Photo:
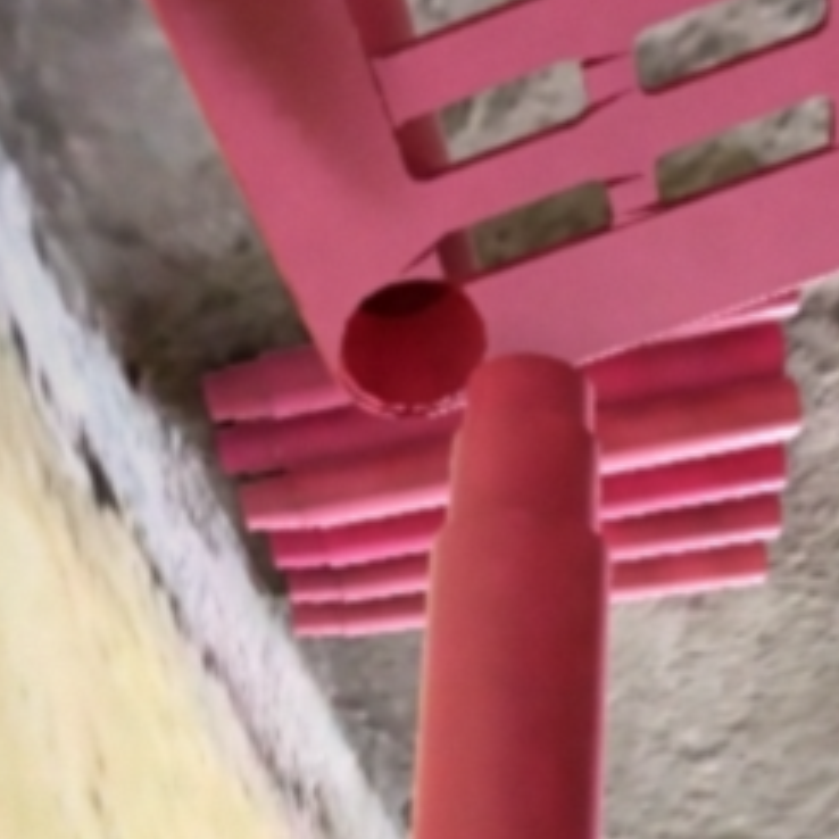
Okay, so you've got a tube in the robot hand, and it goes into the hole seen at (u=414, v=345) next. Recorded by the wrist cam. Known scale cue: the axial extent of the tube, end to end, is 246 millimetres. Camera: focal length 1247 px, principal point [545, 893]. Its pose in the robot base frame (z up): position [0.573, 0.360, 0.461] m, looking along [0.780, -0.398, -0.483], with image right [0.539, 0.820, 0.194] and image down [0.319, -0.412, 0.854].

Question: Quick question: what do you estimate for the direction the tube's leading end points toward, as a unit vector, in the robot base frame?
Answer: [-0.13, 0.36, -0.92]

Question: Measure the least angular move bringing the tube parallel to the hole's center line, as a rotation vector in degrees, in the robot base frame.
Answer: [-21, -8, 0]

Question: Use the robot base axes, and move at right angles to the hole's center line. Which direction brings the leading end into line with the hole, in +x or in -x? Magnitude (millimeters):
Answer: 7.2 mm -x

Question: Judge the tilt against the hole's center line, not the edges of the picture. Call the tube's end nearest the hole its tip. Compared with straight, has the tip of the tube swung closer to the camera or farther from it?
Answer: closer

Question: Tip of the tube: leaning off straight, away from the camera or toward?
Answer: Toward

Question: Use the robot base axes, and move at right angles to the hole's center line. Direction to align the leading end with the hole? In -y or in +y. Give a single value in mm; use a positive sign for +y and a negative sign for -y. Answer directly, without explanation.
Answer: -12.6

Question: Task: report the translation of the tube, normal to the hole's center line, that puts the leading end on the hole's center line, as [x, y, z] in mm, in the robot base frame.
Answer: [-7.2, -12.6, 0.0]

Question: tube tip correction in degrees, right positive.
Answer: -16

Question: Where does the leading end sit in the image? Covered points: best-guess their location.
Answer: [530, 392]

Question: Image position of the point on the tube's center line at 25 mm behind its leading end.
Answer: [521, 556]

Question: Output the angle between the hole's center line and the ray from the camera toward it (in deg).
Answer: 37

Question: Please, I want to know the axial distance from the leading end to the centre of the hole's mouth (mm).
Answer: 14.3

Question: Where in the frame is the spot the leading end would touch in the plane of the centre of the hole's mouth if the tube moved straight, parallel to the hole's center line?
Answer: [511, 327]

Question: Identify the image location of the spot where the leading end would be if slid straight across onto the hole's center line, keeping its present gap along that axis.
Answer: [429, 411]
